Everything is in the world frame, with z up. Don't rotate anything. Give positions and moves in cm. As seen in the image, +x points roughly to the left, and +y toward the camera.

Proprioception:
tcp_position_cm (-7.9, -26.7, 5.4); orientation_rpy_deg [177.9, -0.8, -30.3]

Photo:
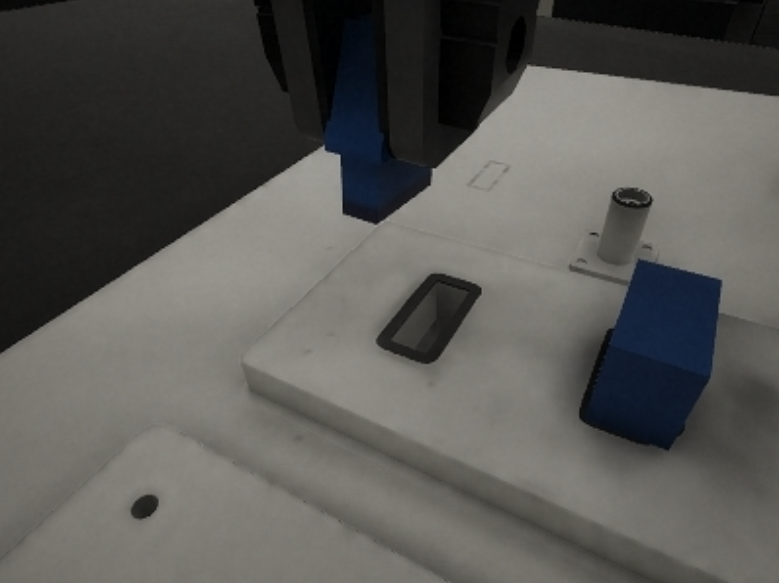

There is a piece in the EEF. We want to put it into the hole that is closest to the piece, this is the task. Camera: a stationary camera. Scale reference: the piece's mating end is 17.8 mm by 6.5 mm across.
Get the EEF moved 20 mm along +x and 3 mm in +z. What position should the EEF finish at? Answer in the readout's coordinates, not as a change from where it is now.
(-5.9, -26.7, 5.7)
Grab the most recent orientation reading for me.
[177.9, -0.8, -30.3]
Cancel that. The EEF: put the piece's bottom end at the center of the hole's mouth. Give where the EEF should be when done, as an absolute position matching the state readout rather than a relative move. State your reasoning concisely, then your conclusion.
Now at (-7.9, -26.7, 5.4)
Move by (-0.7, 0.5, -2.1)
x: -7.9 - 0.7 = -8.6
y: -26.7 + 0.5 = -26.2
z: 5.4 - 2.1 = 3.3
=> (-8.6, -26.2, 3.3)
